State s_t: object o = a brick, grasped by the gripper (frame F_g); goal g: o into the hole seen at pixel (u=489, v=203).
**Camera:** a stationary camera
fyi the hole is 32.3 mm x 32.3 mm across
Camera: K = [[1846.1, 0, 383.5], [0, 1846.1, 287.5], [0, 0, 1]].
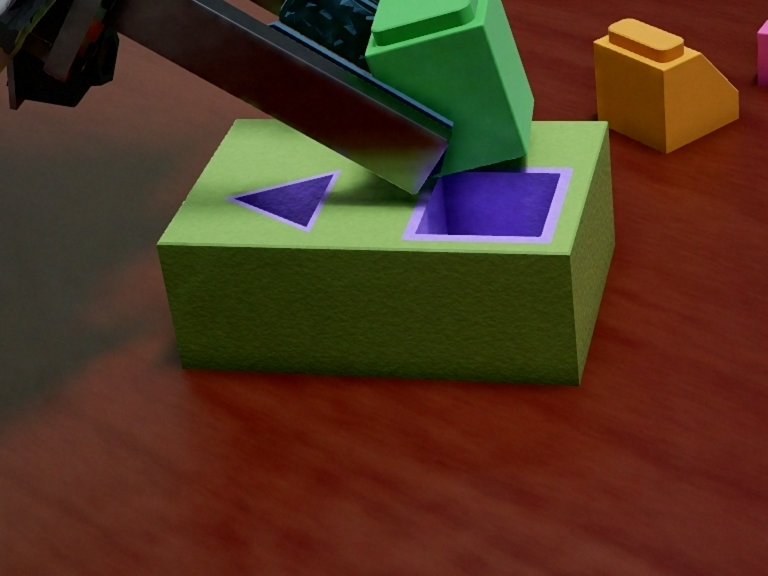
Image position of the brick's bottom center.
(474, 140)

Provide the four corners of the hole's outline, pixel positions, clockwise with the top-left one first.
(441, 171), (560, 173), (540, 236), (414, 234)

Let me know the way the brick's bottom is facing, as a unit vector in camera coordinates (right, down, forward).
[0.33, 0.81, 0.48]

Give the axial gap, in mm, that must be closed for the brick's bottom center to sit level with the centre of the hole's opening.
5.8 mm

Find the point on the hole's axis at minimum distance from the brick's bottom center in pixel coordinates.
(487, 183)

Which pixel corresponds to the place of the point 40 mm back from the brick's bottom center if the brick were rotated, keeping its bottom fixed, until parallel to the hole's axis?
(460, 3)

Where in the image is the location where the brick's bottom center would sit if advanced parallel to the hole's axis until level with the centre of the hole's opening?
(476, 160)

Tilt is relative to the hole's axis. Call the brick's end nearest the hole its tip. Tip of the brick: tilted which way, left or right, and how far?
12.4° to the right

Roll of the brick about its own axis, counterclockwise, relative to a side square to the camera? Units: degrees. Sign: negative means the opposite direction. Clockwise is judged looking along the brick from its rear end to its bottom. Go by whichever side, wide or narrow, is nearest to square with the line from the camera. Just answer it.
-13.5

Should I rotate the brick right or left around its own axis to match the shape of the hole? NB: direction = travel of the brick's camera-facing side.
Left

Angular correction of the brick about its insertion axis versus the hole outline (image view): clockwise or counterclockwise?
clockwise

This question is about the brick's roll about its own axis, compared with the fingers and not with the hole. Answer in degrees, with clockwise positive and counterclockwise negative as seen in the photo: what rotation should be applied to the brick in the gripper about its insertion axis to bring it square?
+6.2°

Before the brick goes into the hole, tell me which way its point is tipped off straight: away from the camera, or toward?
Toward

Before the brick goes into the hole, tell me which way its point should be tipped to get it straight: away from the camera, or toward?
Away

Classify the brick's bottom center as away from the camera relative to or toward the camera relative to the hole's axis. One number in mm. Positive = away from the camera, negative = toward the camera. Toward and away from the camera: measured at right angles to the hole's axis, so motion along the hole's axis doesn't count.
23.9

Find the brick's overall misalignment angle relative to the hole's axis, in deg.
12.5°
